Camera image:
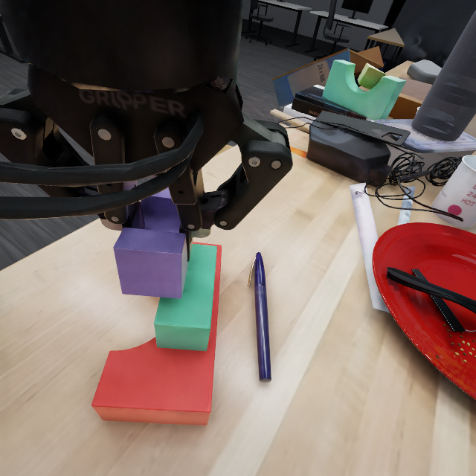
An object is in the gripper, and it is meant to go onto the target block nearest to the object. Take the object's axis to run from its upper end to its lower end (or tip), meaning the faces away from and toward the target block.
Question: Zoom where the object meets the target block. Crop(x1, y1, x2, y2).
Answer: crop(40, 150, 270, 380)
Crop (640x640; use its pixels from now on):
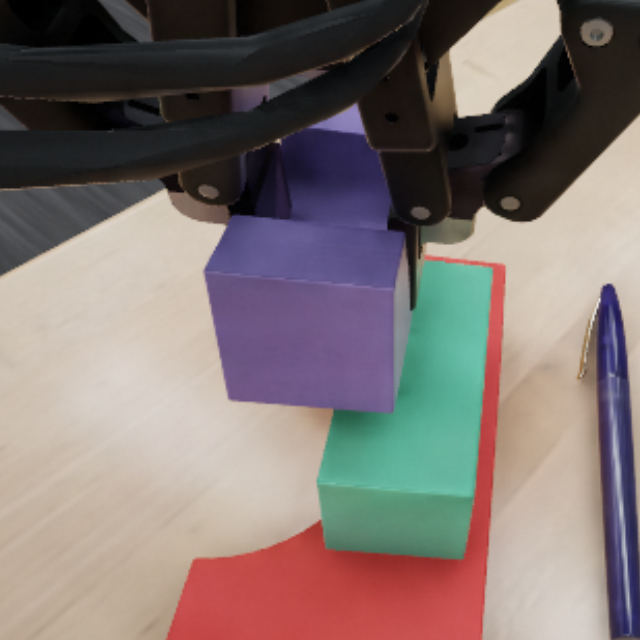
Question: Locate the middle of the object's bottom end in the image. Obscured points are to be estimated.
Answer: [344, 297]
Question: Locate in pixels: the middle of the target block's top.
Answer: [417, 358]
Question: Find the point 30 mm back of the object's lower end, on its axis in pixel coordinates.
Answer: [341, 205]
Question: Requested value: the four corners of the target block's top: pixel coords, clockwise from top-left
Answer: [370, 252], [494, 264], [477, 496], [314, 484]
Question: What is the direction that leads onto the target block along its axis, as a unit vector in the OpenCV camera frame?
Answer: [-0.14, 0.71, 0.69]
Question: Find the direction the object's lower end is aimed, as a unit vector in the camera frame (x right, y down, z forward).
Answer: [-0.14, 0.78, 0.61]
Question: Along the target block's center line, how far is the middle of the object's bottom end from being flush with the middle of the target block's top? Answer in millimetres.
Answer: 9.2 mm
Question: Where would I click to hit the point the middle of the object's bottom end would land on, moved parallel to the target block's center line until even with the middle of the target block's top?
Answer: [345, 319]
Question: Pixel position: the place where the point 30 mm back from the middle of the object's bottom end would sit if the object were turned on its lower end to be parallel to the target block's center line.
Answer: [338, 213]
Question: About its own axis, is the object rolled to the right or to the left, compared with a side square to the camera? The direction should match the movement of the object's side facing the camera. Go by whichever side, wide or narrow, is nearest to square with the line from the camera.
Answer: left
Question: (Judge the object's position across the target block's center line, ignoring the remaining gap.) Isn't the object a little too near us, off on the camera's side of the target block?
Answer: No
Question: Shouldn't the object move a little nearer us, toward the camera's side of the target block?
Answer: Yes
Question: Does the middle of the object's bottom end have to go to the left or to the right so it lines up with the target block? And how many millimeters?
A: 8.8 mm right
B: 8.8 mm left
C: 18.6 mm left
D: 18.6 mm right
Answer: D
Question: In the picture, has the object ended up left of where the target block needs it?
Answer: Yes
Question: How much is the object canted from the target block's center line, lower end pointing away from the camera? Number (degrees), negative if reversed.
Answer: -6.1
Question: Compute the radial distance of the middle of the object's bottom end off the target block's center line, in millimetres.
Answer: 23.7 mm
